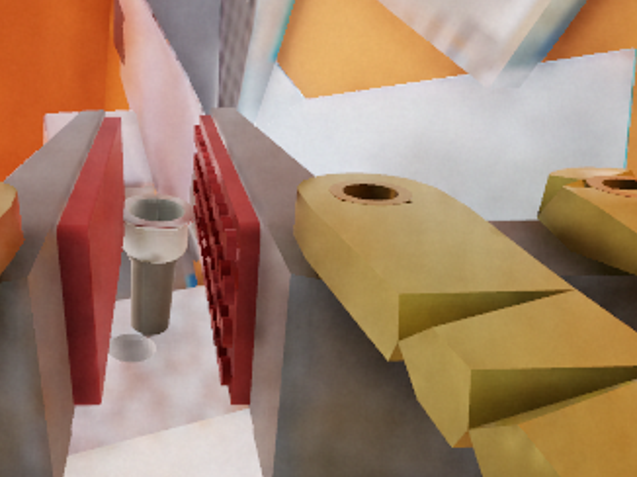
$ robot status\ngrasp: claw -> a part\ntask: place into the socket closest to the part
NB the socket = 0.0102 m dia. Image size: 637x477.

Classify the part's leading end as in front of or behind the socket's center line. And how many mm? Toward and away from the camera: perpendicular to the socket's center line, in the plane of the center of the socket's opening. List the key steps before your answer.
Leading end at [149, 325], socket at [131, 347]
Gap along the axis ≈ 2.3 mm
Pushed straight in, it lands at [149, 334]
Its miss has a component of 13.5 px away from the viewer
Scale that way ≈ 2.71 px/mm
Offset = 13.5 / 2.71 = 5.0 mm
Final answer: 5.0 mm behind
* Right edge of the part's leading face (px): [169, 326]
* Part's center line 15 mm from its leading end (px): [153, 265]
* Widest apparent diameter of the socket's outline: 49 px
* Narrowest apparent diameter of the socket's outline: 29 px
